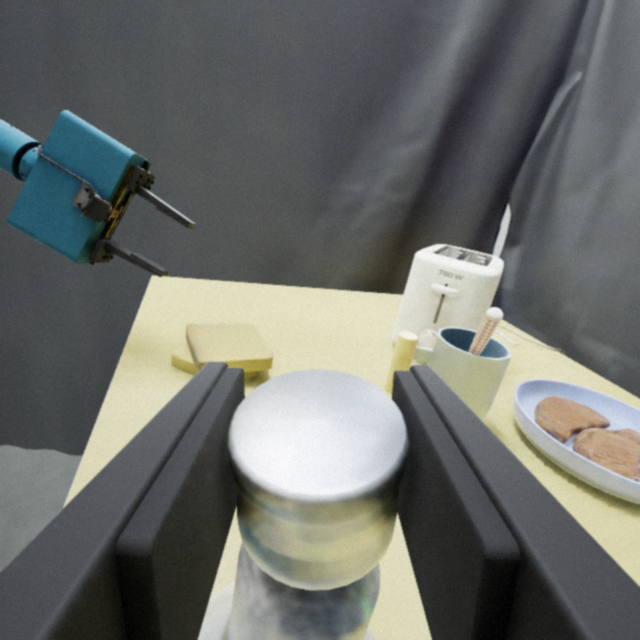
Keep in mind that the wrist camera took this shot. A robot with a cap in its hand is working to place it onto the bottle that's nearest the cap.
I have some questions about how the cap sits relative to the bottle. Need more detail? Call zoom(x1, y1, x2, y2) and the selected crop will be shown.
zoom(140, 250, 530, 640)
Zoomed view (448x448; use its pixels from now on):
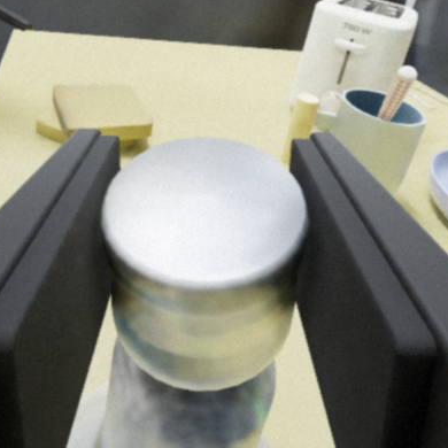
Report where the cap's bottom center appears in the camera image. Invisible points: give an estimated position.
(203, 297)
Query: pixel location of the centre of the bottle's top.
(195, 356)
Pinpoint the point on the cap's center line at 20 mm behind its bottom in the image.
(205, 206)
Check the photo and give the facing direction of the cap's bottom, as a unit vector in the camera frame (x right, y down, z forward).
[-0.02, 0.88, 0.47]
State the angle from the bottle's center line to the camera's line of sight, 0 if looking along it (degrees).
36 degrees
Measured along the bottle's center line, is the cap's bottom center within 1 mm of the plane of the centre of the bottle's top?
No
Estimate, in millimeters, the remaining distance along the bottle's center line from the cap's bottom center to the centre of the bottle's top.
9.8 mm
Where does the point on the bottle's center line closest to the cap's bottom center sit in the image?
(205, 314)
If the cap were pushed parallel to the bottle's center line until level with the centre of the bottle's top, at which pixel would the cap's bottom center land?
(193, 338)
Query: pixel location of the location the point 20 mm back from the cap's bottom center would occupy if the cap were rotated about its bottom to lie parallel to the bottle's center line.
(225, 197)
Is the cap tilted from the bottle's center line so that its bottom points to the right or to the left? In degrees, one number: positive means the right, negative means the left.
+7
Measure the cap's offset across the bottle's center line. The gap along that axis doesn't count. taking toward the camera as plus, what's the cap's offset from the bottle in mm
-3.0 mm
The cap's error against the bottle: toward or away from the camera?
Away
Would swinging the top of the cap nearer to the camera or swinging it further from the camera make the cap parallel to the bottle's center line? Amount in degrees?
Further, 8 degrees
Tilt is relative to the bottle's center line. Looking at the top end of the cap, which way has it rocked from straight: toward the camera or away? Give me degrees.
Toward the camera, 8°
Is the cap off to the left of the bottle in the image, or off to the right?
It's off to the left.
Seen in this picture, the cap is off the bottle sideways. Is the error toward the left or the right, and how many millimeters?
Toward the left, 1.0 mm
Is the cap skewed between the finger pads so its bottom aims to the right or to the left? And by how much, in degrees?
0 degrees
